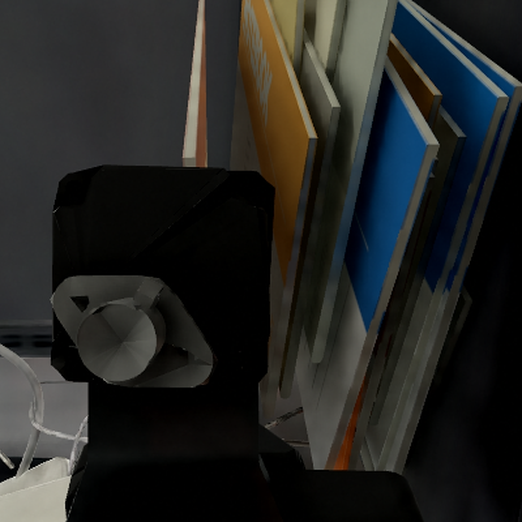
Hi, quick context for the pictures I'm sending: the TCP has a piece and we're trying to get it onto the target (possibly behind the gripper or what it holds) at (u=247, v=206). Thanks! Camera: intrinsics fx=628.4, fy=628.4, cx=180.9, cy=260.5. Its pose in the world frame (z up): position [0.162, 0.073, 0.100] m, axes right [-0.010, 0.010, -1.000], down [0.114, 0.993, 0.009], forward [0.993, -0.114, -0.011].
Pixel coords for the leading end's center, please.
[205, 233]
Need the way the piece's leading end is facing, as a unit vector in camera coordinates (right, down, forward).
[1.00, -0.01, -0.05]
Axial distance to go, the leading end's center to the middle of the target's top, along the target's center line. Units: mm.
22.8 mm
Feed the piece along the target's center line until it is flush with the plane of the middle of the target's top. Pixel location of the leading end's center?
[253, 233]
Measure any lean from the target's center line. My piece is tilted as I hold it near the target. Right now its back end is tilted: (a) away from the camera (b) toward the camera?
a
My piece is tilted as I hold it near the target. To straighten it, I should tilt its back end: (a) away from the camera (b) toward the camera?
b
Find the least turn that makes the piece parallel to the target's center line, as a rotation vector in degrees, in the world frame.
[0, -4, 0]
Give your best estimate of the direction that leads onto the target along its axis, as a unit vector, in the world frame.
[0.00, 0.00, -1.00]
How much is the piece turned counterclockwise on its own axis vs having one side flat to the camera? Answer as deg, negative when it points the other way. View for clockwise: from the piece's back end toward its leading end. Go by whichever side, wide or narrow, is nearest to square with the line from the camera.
-28
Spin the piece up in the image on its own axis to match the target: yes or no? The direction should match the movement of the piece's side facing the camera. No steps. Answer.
No
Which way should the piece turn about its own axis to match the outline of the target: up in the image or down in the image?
Down
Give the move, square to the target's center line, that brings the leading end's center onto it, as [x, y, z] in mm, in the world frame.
[19.4, -16.6, 0.0]
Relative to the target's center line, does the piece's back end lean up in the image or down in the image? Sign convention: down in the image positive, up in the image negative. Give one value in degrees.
0
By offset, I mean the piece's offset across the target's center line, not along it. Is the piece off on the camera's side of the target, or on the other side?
the camera's side
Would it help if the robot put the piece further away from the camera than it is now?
Yes
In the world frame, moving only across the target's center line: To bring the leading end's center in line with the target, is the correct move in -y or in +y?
-y
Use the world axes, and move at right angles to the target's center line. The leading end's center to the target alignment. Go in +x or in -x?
+x
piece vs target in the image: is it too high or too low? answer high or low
low
